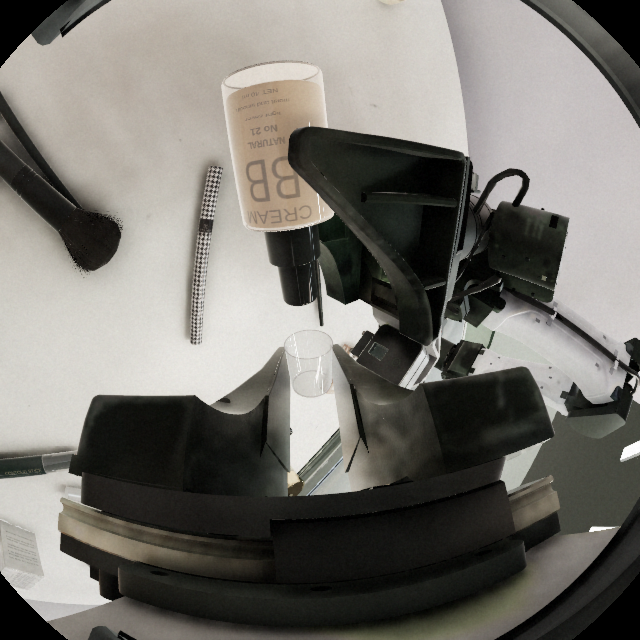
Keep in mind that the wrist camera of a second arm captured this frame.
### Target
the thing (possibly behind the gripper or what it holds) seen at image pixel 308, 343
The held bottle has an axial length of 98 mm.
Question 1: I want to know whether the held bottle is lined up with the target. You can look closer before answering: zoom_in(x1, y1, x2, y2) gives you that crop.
zoom_in(160, 140, 440, 420)
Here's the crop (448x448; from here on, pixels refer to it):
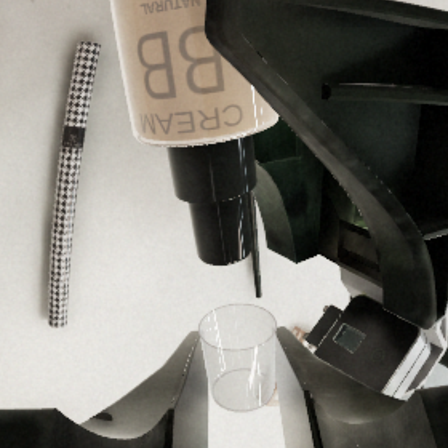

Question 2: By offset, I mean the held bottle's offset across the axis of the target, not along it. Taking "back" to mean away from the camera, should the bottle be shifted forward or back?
forward

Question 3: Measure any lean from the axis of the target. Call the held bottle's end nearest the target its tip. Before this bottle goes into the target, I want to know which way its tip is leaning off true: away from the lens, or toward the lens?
Away from the lens

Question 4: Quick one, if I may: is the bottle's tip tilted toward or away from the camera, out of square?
Away

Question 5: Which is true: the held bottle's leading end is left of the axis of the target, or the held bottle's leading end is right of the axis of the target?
left

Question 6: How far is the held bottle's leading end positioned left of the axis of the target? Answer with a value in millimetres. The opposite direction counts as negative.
1.8

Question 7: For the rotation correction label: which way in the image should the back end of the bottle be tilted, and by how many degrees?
Right, 3°

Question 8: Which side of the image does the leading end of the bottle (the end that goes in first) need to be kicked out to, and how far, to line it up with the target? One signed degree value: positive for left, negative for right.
3°

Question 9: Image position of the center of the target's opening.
(237, 325)

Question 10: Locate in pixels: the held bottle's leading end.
(225, 253)

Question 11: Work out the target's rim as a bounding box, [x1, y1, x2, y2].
[200, 304, 275, 349]

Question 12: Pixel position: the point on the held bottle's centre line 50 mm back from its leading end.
(200, 79)

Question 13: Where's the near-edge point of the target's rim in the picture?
(239, 349)

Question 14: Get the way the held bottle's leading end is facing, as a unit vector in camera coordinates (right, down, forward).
[0.09, 0.82, 0.57]

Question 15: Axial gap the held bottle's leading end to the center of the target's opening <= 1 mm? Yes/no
no

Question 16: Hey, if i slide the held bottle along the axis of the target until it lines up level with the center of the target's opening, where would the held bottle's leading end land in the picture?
(229, 300)
